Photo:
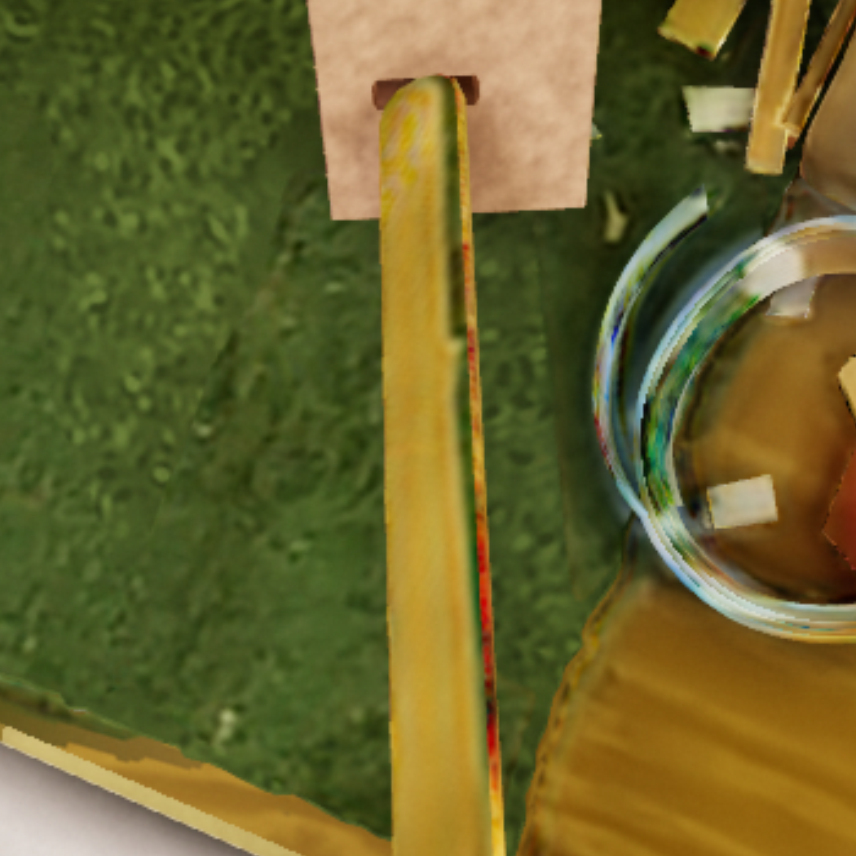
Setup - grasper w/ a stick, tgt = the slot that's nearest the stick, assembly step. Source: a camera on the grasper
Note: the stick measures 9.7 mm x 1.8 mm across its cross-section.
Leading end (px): [420, 81]
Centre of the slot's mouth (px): [425, 92]
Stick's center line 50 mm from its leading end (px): [435, 506]
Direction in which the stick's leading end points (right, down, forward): [-0.03, -0.93, 0.38]
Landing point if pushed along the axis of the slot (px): [420, 79]
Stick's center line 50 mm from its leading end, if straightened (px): [443, 429]

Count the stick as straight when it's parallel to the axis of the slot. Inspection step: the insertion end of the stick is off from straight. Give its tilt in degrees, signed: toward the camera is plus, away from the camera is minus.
13°

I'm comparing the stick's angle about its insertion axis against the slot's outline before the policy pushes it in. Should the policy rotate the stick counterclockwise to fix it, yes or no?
No.

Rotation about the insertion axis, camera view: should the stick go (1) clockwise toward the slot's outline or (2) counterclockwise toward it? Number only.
1

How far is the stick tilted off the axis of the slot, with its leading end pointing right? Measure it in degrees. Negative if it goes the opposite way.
1

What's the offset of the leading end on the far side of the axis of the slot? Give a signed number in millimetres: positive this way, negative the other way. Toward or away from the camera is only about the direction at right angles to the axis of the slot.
-1.5

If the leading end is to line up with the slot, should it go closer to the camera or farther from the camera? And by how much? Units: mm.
Farther, 1.5 mm
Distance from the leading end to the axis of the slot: 1.6 mm
